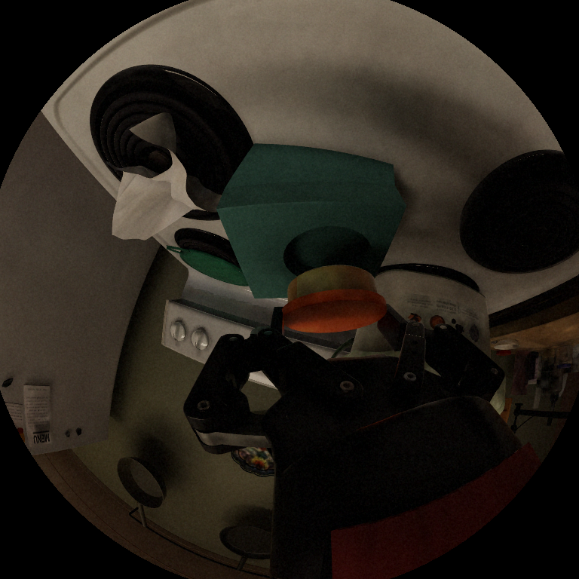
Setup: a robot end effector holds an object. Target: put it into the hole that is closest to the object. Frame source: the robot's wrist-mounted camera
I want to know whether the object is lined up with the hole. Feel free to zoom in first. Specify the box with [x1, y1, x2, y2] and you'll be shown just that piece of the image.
[260, 190, 400, 330]
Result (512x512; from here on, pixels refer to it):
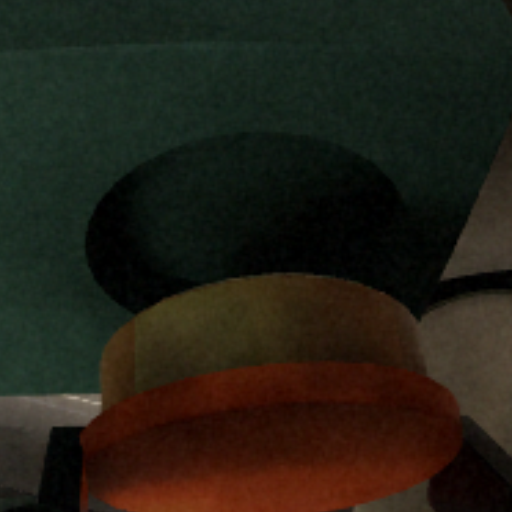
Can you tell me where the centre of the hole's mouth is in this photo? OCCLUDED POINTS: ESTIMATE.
(248, 250)
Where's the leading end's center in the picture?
(260, 353)
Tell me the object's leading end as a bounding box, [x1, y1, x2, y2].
[102, 269, 413, 412]
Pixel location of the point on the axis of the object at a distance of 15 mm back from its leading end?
(267, 418)
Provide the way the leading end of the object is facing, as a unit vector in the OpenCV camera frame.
[-0.01, -0.90, 0.43]
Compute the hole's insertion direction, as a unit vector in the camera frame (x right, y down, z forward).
[0.01, -0.87, 0.49]
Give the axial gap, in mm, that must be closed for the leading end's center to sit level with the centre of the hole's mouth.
20.2 mm
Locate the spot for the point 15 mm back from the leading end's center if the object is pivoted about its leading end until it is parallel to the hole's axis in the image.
(266, 416)
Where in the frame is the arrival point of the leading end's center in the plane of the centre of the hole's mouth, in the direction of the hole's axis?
(252, 276)
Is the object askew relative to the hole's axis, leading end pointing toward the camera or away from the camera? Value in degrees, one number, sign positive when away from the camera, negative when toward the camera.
-5
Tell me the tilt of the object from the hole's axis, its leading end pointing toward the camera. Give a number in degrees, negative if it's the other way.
5
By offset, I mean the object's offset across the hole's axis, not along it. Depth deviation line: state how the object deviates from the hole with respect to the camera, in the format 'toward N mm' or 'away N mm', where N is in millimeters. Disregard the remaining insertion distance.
away 10.0 mm
